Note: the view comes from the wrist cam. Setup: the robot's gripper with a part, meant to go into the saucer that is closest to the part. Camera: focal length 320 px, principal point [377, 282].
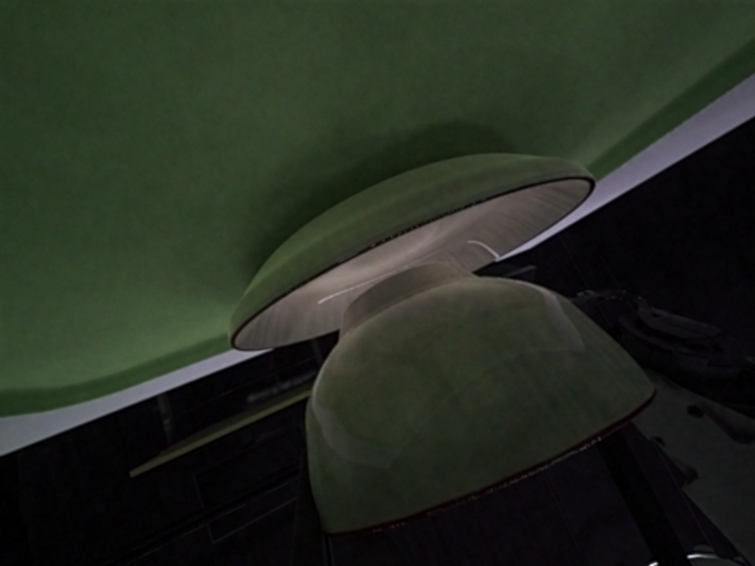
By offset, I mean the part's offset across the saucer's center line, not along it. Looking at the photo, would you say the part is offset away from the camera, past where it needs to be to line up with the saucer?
No

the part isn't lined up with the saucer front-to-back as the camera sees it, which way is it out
forward, toward the camera

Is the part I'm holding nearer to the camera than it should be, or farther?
It's nearer than it should be.

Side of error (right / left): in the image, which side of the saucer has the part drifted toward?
Left

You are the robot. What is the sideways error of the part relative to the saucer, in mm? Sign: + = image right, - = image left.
-6.4 mm

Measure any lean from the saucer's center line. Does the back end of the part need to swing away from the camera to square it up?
Yes

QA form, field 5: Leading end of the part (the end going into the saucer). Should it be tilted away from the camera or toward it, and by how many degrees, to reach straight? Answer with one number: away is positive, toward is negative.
-14°
